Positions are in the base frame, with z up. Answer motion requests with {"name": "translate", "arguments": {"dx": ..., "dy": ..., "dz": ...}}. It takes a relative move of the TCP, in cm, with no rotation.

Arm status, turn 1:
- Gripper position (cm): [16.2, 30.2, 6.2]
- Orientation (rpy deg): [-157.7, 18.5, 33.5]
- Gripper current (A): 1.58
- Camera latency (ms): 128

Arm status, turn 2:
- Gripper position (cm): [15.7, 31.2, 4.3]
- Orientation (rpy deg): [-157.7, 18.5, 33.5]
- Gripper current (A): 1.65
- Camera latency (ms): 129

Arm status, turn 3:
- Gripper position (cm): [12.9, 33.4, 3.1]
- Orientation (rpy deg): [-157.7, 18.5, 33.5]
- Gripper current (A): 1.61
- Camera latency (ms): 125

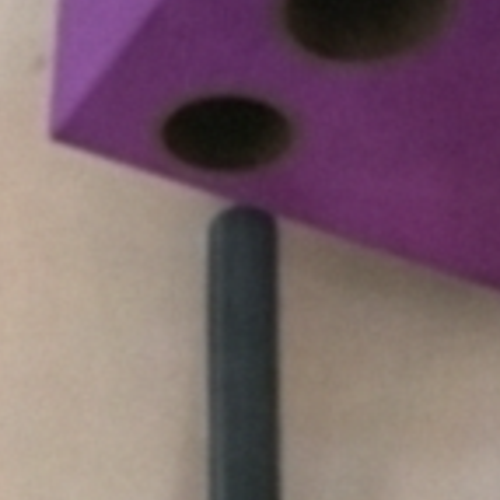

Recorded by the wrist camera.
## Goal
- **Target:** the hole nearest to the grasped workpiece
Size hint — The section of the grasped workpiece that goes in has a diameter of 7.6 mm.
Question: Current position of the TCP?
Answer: [12.9, 33.4, 3.1]

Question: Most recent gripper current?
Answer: 1.61 A

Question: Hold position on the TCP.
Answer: {"name": "translate", "arguments": {"dx": 0.0, "dy": 0.0, "dz": 0.0}}
